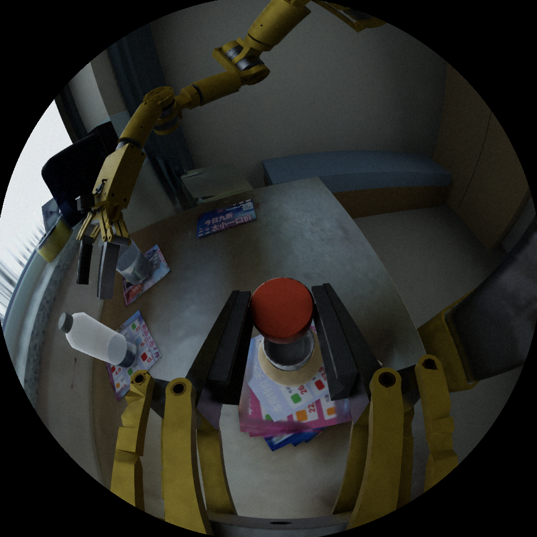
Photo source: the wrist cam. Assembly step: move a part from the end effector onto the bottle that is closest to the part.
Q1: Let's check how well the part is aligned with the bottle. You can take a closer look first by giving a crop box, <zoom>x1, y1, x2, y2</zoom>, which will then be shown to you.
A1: <zoom>230, 230, 400, 400</zoom>
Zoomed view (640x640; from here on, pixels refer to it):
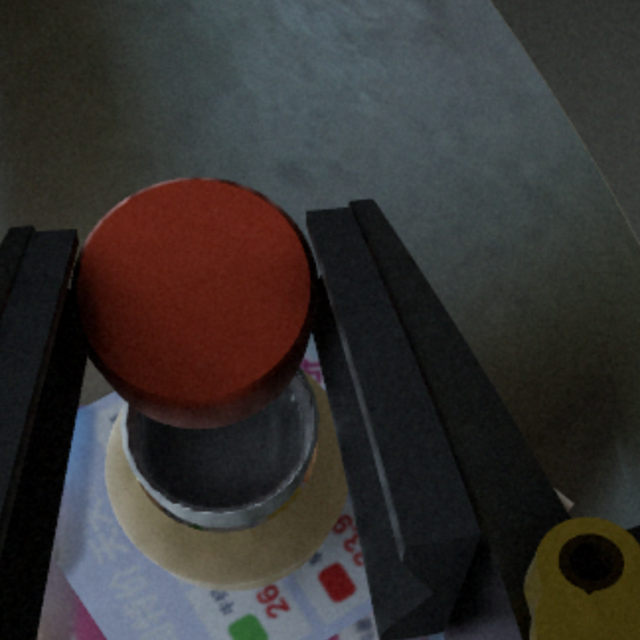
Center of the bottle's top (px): (219, 421)
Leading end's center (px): (200, 321)
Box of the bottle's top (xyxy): [121, 330, 318, 518]
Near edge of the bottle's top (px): (237, 518)
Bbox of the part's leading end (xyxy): [92, 223, 309, 427]
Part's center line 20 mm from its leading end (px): (192, 283)
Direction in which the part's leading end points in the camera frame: [0.13, 0.52, 0.84]
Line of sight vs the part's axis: 17.7°

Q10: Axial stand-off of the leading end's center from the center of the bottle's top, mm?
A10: Unclear when looking along the axis: about 4 to 18 mm. A side view would settle it.
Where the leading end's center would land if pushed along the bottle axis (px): (202, 332)
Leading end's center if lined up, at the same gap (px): (218, 414)

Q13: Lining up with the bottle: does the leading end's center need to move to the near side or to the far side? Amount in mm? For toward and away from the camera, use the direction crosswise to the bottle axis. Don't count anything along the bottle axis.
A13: Near side, 18 mm

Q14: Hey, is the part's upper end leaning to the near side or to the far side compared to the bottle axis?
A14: Near side

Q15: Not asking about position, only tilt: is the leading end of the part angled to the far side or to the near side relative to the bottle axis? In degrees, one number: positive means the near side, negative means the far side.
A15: -4.4
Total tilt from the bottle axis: 4.4°
